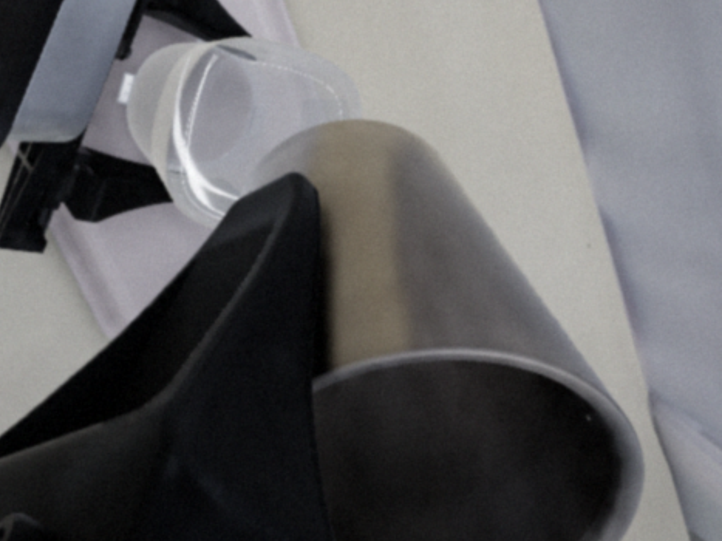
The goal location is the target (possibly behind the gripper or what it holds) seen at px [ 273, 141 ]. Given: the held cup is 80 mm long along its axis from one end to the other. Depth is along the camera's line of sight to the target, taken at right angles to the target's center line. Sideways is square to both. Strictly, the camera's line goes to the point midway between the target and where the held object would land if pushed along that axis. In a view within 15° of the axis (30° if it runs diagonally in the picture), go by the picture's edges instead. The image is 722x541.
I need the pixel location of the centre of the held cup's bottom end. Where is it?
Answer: (349, 224)
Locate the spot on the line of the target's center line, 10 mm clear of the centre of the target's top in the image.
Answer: (282, 145)
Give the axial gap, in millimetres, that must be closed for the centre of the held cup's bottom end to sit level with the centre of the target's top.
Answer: 20 mm
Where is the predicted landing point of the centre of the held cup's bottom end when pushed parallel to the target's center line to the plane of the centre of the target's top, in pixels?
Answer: (323, 207)
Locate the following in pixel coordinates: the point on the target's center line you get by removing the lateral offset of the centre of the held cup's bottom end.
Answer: (293, 150)
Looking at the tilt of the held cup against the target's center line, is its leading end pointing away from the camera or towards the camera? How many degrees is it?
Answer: Away, 6.2°
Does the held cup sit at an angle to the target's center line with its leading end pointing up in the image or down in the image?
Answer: Up
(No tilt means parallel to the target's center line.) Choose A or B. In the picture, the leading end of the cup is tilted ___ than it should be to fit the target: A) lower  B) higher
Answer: B
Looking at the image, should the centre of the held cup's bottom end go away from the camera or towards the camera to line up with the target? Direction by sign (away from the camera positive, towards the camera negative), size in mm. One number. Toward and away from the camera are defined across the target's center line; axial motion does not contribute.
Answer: -28
